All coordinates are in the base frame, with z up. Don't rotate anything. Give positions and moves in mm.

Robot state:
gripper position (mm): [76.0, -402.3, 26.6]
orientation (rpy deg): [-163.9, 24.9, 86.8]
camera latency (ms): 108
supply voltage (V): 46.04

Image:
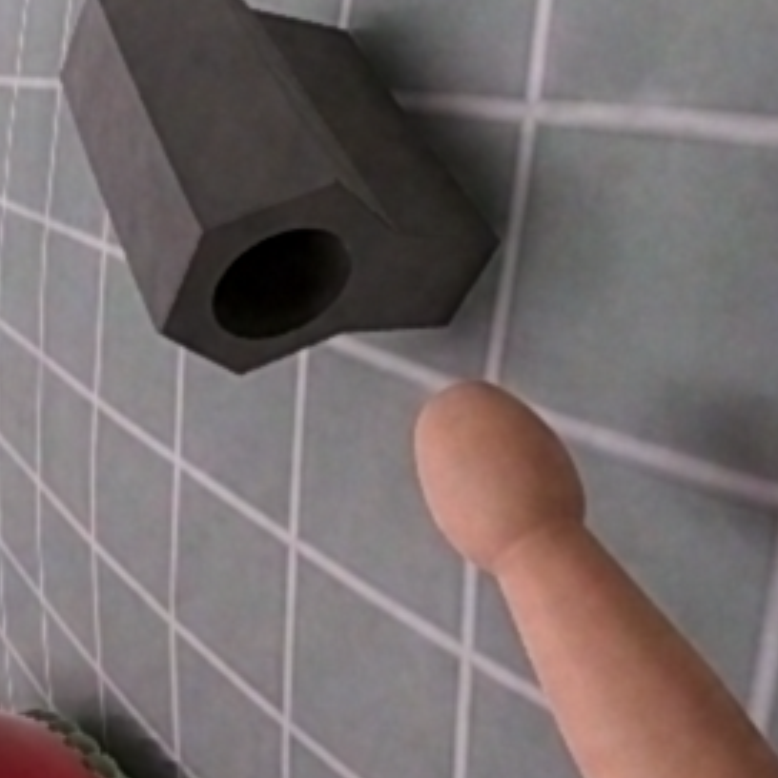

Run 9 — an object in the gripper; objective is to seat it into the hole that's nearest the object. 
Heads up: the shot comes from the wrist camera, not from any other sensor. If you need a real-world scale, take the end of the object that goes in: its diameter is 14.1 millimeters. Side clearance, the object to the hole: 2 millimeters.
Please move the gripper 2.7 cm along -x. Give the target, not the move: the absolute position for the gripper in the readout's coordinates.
[49.0, -402.3, 26.6]
